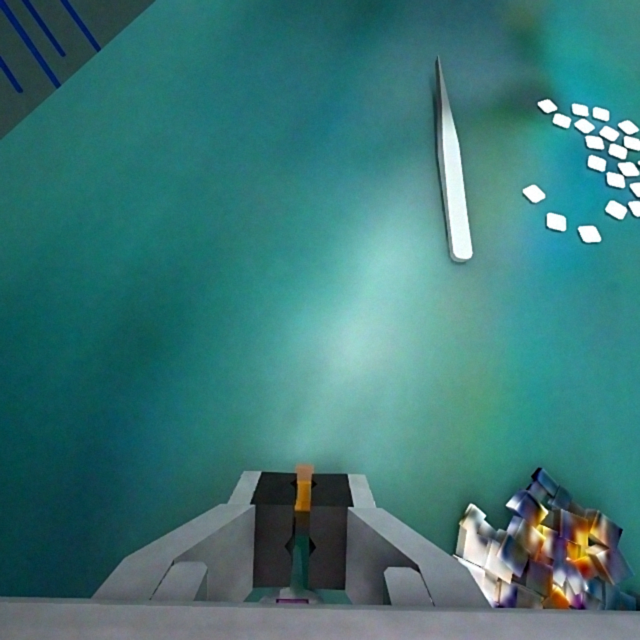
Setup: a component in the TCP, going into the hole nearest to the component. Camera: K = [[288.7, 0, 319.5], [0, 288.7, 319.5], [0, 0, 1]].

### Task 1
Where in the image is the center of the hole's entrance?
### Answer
(292,607)
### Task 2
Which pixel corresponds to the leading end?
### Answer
(302,529)
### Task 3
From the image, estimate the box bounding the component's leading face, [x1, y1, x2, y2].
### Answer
[292, 523, 312, 536]
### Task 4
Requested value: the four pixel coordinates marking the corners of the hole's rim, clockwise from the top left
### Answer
(278,600), (306,600), (306,614), (276,614)
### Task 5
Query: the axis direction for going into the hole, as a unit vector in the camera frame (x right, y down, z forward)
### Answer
[-0.03, 0.94, -0.34]
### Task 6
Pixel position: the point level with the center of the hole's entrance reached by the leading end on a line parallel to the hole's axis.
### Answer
(300,586)
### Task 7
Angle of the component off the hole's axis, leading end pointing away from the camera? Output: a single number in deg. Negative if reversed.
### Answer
23
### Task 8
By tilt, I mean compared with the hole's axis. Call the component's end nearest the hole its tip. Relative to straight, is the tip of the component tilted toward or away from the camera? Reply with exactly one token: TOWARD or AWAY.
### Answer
AWAY
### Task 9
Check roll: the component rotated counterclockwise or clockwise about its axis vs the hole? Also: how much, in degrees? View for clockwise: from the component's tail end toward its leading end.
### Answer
2° clockwise
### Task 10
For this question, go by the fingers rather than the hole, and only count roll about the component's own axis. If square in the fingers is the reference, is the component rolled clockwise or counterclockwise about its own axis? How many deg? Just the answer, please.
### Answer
0°
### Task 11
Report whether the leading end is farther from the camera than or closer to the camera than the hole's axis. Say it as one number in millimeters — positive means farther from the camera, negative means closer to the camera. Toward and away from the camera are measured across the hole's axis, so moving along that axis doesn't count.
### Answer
9.1
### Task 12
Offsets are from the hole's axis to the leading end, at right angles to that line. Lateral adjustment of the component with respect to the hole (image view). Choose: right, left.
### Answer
Left
